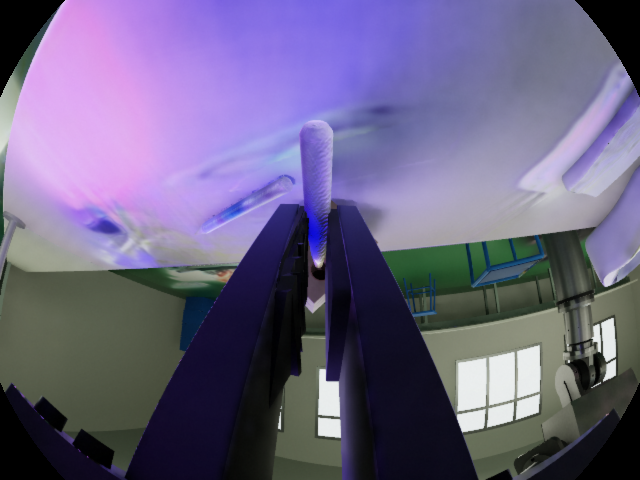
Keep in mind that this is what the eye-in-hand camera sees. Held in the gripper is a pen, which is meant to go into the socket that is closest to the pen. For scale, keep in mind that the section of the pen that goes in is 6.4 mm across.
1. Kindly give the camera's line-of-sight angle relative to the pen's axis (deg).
30°
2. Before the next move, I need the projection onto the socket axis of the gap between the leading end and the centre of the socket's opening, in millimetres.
9 mm
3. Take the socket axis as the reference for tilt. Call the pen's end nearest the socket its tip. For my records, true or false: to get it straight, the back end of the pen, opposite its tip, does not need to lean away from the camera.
True
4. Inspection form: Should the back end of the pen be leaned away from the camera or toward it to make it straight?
The back end should be leaned 11° toward the camera.
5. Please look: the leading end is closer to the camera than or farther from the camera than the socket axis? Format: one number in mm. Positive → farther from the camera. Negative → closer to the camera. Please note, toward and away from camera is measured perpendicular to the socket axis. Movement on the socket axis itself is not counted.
-1
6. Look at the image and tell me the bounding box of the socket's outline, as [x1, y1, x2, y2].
[311, 259, 332, 280]
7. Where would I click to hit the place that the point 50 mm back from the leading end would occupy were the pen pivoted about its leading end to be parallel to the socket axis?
(327, 198)
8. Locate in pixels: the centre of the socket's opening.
(321, 269)
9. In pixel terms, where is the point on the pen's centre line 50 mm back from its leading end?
(317, 169)
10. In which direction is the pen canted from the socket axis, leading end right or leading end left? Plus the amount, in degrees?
Right, 5°
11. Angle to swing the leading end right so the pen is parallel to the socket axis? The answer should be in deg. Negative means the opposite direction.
-5
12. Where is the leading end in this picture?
(318, 265)
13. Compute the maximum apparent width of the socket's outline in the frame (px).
21 px
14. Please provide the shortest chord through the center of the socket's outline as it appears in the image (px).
20 px
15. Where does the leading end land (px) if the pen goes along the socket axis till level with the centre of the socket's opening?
(317, 271)
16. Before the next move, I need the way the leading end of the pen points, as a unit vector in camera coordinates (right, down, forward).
[0.00, 0.59, 0.80]
